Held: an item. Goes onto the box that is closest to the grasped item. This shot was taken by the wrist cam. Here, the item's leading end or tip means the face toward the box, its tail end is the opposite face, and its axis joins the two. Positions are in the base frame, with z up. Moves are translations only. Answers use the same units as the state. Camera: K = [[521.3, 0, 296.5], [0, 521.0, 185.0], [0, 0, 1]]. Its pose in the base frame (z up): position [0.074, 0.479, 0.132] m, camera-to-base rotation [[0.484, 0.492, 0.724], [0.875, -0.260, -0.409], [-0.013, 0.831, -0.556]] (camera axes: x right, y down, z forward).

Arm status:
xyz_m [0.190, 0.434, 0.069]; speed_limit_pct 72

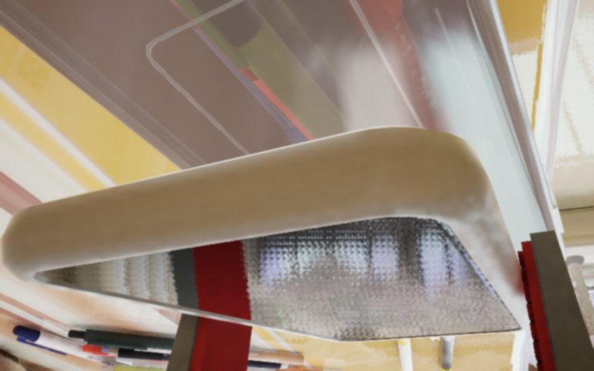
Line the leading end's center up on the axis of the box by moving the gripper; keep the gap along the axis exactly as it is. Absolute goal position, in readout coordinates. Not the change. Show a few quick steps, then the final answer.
Now at [0.190, 0.434, 0.069]
Move by [-0.010, 0.005, 0.000]
x: 0.190 - 0.010 = 0.180
y: 0.434 + 0.005 = 0.439
z: 0.069 + 0.000 = 0.069
Answer: [0.180, 0.439, 0.069]

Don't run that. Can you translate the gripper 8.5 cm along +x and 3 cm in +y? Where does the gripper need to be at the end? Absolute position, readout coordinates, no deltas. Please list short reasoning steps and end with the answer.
Now at [0.190, 0.434, 0.069]
Move by [0.085, 0.030, 0.000]
x: 0.190 + 0.085 = 0.275
y: 0.434 + 0.030 = 0.464
z: 0.069 + 0.000 = 0.069
Answer: [0.275, 0.464, 0.069]
